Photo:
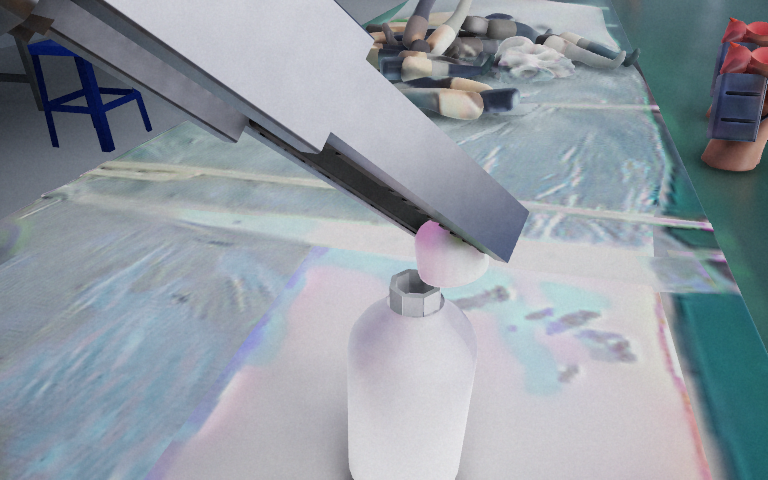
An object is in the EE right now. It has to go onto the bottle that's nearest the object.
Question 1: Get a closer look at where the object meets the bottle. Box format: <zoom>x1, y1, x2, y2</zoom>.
<zoom>360, 90, 590, 320</zoom>
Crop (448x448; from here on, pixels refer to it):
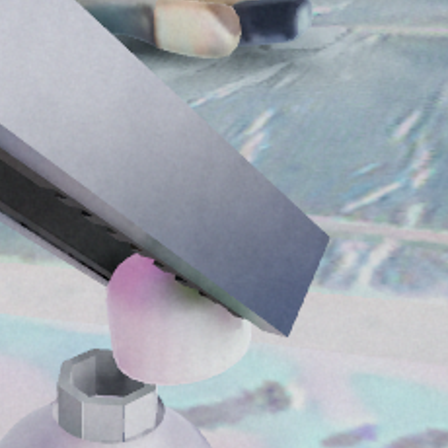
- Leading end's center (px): (181, 350)
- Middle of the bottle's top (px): (107, 375)
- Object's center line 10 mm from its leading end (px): (172, 281)
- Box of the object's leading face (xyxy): [114, 311, 250, 392]
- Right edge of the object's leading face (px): (251, 344)
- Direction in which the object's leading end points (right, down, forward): [0.17, 0.83, 0.53]
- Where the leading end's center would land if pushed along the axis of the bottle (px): (180, 371)
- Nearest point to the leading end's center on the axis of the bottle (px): (107, 354)
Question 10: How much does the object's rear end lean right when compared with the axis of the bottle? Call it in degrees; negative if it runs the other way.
-8.4
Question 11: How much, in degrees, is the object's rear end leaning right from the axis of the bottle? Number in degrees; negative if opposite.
-8.4
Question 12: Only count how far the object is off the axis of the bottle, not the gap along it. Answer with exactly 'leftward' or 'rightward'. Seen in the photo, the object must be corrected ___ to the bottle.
leftward
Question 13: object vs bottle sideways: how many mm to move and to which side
8.9 mm, left
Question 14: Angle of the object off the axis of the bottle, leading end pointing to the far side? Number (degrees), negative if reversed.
+3.2
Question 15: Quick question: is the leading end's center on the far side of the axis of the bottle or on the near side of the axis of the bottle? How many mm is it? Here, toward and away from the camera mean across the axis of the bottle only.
1.4 mm to the far side
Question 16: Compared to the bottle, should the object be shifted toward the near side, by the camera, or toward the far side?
Toward the near side, 1.4 mm.
